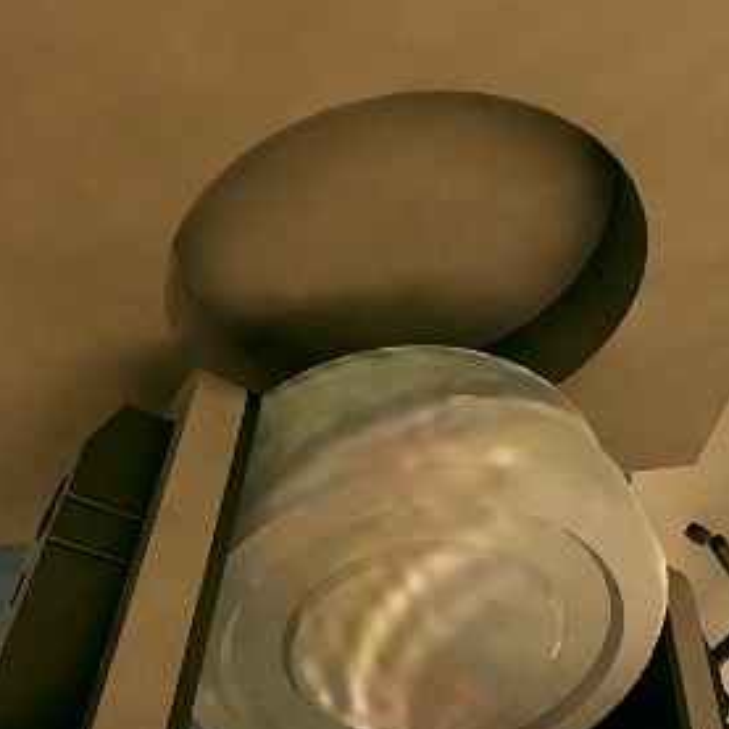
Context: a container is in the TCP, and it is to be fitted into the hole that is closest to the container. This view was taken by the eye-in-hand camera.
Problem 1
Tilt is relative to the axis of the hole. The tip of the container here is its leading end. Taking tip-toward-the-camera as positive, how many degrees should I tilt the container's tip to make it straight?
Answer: 17 degrees
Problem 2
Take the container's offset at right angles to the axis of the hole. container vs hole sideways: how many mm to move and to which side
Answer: 6 mm, right
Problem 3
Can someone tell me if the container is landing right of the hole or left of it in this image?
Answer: It's landing left of it.
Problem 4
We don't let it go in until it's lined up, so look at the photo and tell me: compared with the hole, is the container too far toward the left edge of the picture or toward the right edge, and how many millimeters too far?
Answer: Toward the left edge, 6 mm
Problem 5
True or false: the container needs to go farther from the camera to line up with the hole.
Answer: False
